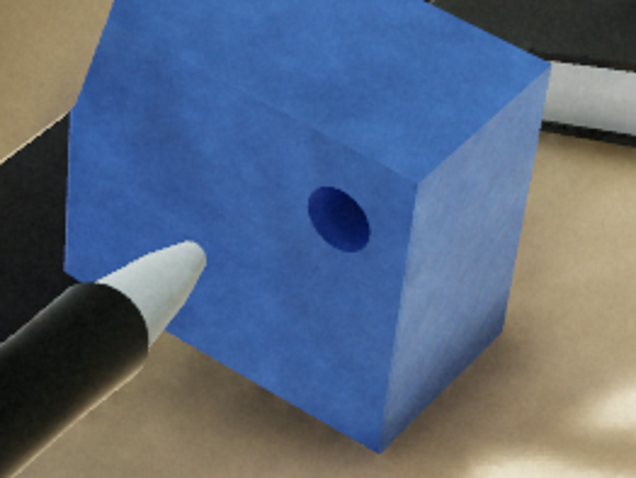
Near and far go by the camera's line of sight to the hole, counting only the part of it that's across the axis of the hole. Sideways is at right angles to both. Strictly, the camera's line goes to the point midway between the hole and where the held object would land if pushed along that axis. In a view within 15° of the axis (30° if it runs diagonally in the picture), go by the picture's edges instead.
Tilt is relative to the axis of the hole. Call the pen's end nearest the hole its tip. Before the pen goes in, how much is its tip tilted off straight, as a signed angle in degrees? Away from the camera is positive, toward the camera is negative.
+10°
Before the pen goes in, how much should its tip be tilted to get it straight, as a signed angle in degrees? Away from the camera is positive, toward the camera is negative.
-10°
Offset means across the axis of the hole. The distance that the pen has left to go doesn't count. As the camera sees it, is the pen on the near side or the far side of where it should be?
the far side
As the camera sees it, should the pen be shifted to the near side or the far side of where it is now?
the near side
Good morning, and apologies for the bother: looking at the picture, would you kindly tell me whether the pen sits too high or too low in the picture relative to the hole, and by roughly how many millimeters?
Too high, by 7.5 mm
